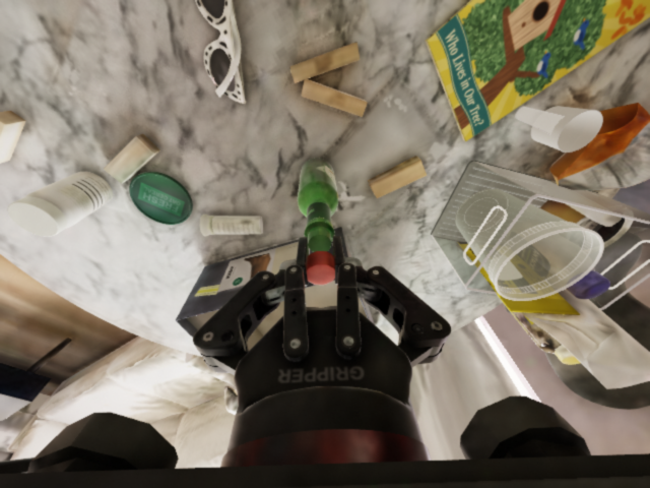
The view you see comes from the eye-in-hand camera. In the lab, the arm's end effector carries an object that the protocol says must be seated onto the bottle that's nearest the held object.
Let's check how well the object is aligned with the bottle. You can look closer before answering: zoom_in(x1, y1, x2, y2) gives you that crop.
zoom_in(250, 200, 360, 310)
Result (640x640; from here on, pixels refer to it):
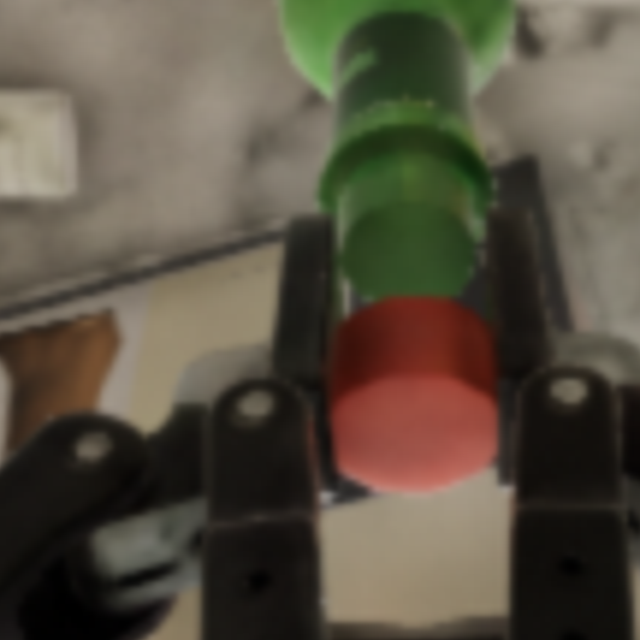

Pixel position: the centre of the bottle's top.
[408, 258]

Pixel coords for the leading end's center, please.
[413, 357]

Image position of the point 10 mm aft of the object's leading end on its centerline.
[414, 411]

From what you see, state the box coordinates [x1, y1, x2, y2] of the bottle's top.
[340, 201, 475, 311]

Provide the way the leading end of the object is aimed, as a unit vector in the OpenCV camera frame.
[-0.04, -0.64, 0.77]

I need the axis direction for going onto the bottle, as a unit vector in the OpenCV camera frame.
[-0.03, -0.60, 0.80]

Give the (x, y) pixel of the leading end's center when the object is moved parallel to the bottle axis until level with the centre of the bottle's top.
[410, 261]

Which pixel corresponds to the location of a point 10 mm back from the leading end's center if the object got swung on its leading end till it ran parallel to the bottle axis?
[414, 408]

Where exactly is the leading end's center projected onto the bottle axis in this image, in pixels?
[410, 354]

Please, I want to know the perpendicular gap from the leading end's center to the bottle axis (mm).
1
